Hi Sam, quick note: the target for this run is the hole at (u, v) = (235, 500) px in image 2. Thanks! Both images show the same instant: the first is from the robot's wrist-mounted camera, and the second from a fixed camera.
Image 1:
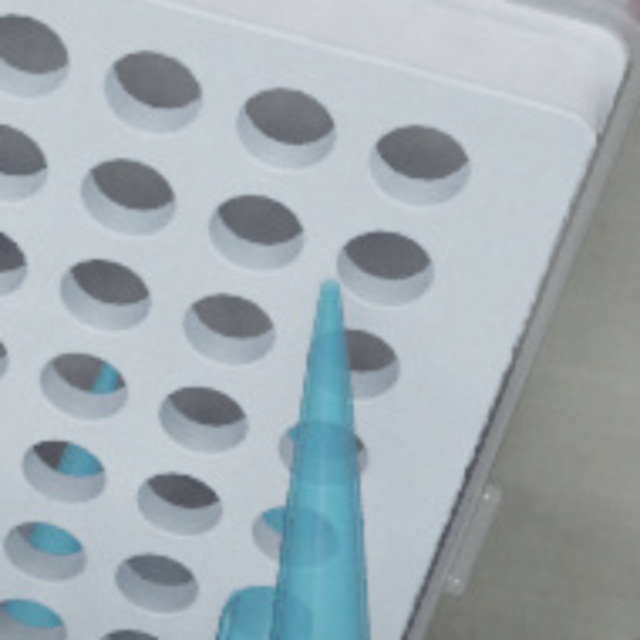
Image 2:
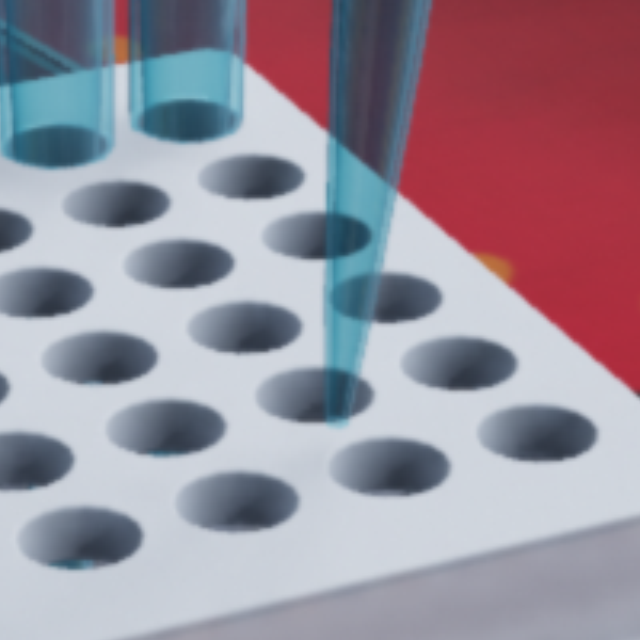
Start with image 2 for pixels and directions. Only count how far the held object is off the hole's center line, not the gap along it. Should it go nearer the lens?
Yes
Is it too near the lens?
No
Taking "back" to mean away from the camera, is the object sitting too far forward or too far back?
too far back
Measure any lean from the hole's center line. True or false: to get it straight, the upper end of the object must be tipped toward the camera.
False
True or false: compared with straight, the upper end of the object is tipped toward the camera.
True
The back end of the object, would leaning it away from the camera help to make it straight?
Yes
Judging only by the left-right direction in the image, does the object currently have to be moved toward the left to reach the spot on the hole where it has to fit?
Yes
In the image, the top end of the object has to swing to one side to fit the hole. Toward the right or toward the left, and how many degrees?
Toward the left, 4°
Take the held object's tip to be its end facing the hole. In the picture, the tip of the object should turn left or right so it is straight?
right
